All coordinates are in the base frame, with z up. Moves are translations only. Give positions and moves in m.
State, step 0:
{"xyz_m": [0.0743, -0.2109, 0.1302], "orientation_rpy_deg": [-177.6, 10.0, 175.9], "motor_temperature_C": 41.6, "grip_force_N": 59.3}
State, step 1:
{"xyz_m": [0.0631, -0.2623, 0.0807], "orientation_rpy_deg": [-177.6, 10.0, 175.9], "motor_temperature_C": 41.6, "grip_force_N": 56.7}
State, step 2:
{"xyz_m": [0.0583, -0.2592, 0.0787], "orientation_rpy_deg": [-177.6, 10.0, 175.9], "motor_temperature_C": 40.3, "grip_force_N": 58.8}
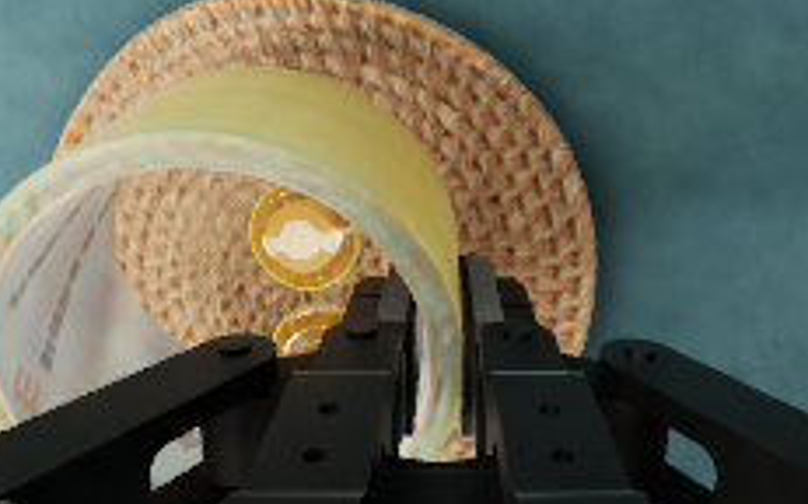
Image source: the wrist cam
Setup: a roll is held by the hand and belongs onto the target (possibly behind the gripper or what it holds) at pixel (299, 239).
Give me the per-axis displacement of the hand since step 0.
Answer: [-0.0160, -0.0483, -0.0515]
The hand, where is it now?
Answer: [0.0583, -0.2592, 0.0787]
